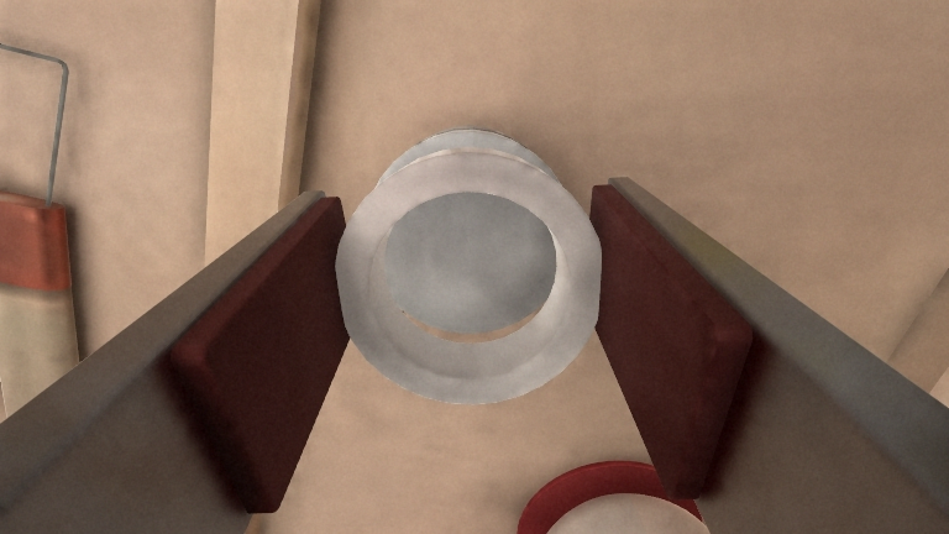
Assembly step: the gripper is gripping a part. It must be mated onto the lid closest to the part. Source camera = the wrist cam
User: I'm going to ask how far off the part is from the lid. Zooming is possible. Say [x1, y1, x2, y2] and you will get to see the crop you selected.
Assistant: [320, 110, 680, 470]
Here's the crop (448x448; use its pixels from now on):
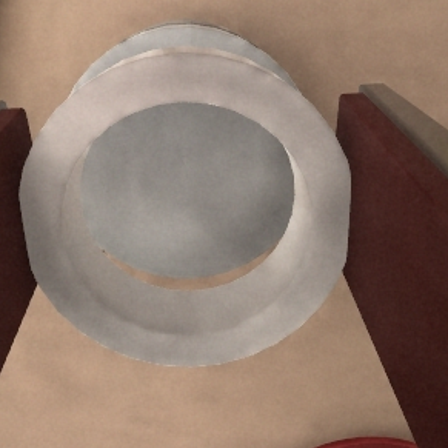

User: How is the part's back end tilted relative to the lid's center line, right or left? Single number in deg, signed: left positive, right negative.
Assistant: 0

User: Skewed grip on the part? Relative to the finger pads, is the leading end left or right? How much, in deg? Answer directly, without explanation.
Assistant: 0°
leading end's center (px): (187, 195)
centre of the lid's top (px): (185, 165)
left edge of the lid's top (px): (53, 163)
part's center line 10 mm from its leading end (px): (186, 219)
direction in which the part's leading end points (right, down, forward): [0.00, -0.34, 0.94]
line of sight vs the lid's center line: 17°
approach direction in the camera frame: [-0.01, -0.34, 0.94]
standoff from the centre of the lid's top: 16.0 mm
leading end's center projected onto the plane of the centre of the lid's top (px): (187, 166)
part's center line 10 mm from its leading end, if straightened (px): (187, 219)
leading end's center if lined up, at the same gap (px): (185, 194)
